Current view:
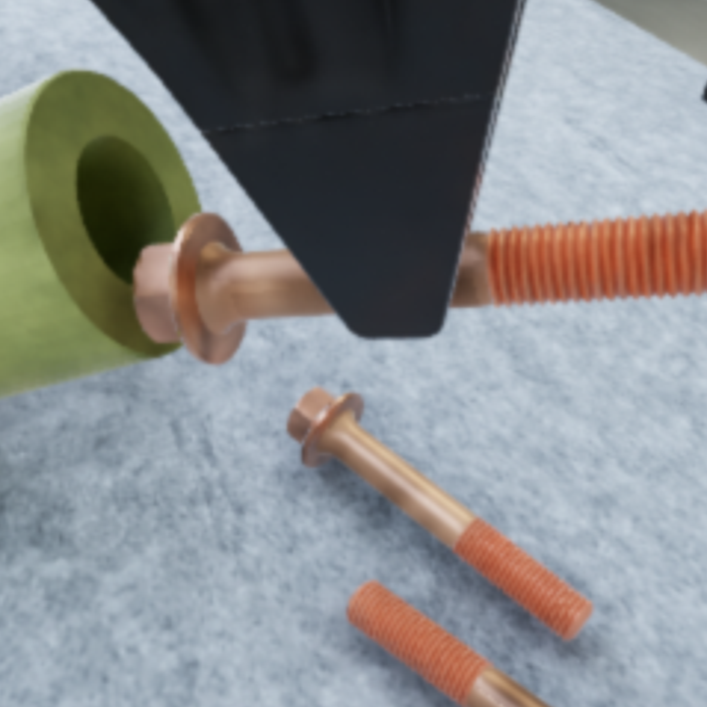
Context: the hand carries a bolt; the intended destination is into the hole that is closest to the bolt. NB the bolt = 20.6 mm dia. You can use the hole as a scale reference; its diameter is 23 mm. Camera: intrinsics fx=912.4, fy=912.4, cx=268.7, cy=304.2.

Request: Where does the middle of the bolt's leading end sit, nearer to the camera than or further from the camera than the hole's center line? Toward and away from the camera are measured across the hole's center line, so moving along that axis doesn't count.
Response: Nearer
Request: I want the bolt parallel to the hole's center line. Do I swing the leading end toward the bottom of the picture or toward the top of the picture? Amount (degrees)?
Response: 11° down
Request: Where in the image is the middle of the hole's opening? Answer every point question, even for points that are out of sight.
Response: (129, 211)
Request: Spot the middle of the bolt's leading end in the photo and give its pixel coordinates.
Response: (157, 292)
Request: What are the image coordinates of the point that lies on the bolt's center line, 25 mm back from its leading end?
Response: (326, 280)
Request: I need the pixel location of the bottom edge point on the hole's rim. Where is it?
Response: (155, 287)
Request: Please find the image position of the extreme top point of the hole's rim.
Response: (103, 134)
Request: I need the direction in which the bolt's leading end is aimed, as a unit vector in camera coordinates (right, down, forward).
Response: [-0.91, 0.06, 0.42]
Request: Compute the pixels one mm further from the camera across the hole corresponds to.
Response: 3.8
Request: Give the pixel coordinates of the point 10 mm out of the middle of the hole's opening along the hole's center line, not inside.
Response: (186, 191)
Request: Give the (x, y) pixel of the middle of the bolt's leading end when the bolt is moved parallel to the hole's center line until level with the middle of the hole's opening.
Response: (134, 299)
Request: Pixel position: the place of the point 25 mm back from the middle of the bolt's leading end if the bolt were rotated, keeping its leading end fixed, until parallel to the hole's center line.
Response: (318, 244)
